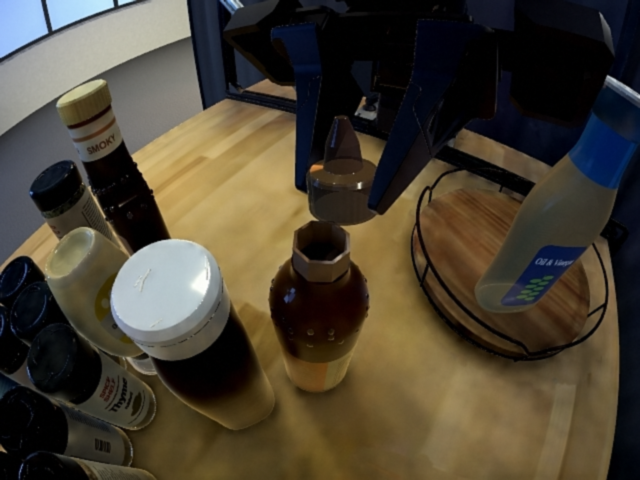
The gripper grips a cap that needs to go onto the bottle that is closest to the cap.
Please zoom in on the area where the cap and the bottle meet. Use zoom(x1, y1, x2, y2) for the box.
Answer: zoom(210, 50, 460, 300)
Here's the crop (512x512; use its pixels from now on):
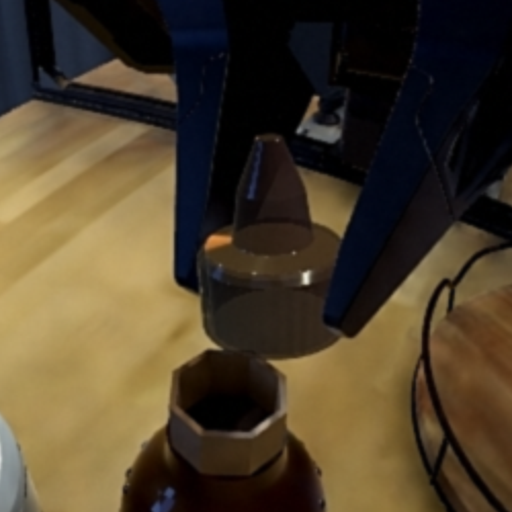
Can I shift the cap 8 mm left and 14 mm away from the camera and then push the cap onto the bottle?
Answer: No. That move goes the wrong way. Swing the cap's back end 6° right and 11° towards the camera, pivoting on its bottom. Shift the cap 8 mm left and 14 mm towards the camera. Then slide it straight on.
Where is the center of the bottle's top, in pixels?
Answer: [228, 390]
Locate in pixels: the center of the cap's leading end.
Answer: [275, 319]
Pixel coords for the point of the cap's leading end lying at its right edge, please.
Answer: [349, 318]
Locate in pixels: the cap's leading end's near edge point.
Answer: [272, 361]
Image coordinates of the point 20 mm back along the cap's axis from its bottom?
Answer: [272, 230]
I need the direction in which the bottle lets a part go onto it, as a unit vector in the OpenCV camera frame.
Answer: [-0.02, 0.66, 0.75]
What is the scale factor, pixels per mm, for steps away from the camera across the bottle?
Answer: 3.7
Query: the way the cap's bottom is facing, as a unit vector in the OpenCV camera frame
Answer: [0.07, 0.79, 0.61]
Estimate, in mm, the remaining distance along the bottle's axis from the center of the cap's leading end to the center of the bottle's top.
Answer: 7 mm
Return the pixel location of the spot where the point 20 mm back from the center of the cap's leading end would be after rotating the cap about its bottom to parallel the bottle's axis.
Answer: [283, 240]
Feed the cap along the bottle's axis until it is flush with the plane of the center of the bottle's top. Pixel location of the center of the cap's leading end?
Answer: [273, 344]
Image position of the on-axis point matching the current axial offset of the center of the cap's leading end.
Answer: [229, 365]
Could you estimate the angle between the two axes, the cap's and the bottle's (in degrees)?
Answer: 12
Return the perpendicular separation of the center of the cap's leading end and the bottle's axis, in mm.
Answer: 17
